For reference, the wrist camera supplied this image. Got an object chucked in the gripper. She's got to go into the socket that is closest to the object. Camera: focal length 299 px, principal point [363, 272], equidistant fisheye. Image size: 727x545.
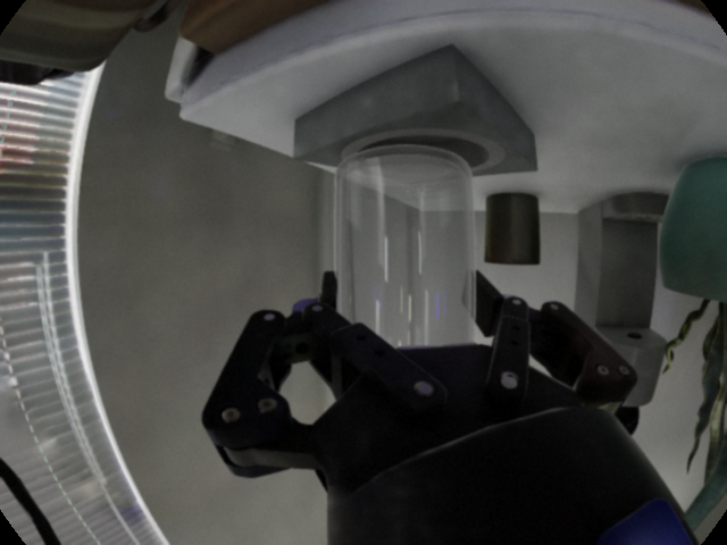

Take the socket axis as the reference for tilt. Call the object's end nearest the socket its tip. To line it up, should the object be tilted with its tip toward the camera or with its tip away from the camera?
Tilt it 4.1° with its tip toward the camera.
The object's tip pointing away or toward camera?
away
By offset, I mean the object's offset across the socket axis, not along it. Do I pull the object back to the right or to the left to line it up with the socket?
right
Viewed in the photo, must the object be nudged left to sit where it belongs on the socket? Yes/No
No
